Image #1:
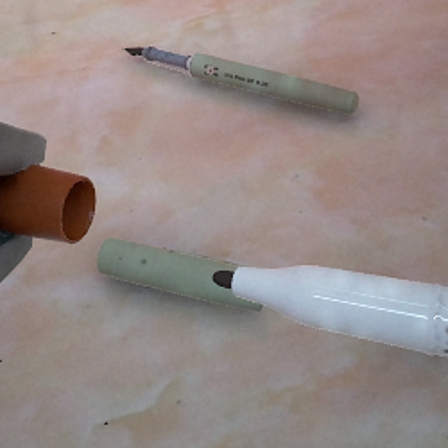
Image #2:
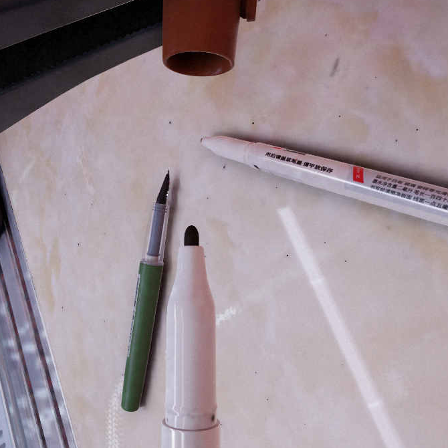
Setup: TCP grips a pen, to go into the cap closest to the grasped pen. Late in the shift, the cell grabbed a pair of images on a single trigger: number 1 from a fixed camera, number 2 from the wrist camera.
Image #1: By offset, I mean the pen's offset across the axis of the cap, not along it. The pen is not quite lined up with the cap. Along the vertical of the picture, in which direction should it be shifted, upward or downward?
Upward
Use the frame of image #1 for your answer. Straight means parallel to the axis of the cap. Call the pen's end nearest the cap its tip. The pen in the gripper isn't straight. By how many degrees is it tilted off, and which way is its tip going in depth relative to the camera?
3.1°, tip toward the camera
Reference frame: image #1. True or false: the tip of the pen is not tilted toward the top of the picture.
True
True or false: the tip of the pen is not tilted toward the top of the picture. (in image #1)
True
